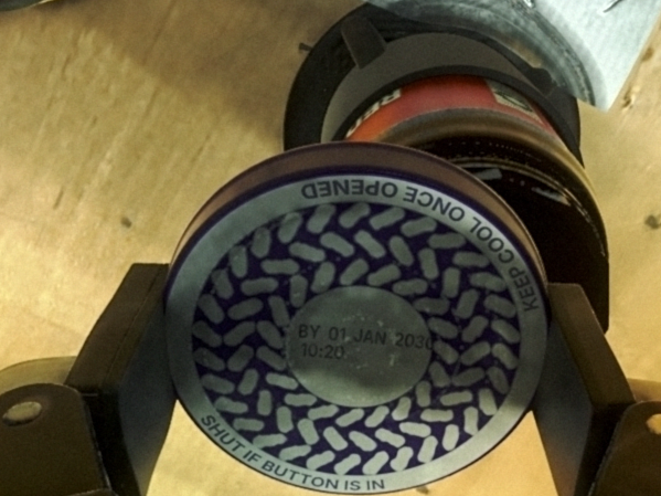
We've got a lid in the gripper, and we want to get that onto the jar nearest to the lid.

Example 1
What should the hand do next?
Tilt the lid's tail end 5° closer to the camera, pivoting on its leading end. Shift the lid 22 mm right and 15 mm farther from the camera. Then guide it straight on.
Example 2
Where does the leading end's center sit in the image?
(359, 322)
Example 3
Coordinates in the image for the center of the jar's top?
(474, 312)
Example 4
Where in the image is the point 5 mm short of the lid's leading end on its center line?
(358, 338)
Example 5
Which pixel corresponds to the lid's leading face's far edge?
(382, 464)
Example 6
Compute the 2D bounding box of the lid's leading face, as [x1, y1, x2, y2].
[165, 139, 548, 465]
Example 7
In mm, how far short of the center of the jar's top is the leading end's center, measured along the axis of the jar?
27 mm
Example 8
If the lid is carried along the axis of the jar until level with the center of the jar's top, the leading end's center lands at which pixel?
(362, 260)
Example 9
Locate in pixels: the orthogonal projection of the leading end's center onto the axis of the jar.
(490, 380)
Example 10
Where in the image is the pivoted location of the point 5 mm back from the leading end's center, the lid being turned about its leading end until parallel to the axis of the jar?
(359, 336)
